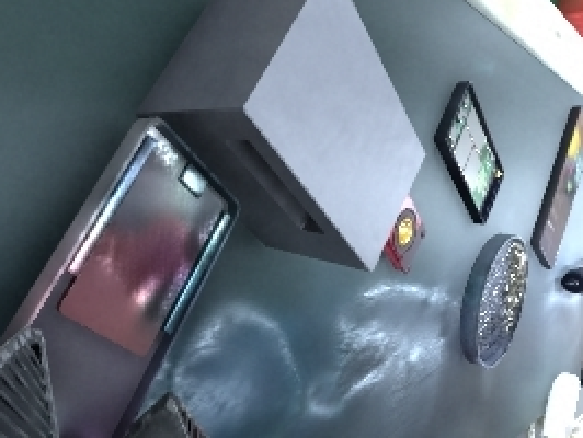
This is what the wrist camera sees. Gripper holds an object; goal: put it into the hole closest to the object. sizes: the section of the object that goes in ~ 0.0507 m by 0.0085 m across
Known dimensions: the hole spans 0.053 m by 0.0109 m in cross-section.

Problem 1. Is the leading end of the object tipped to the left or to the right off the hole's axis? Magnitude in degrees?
Left, 2°

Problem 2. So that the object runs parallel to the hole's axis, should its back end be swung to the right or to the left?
Left

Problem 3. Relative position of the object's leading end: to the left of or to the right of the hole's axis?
Left

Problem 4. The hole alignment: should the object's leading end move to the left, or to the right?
Right

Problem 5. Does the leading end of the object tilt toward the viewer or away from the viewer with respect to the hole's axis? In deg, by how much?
Away, 1°
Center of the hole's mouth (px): (277, 190)
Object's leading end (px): (195, 162)
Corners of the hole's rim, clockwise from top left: (221, 139), (248, 139), (325, 234), (300, 229)
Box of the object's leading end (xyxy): [144, 114, 240, 202]
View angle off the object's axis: 67°
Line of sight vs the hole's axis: 67°
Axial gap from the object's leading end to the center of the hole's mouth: 6.4 mm
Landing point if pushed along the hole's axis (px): (205, 147)
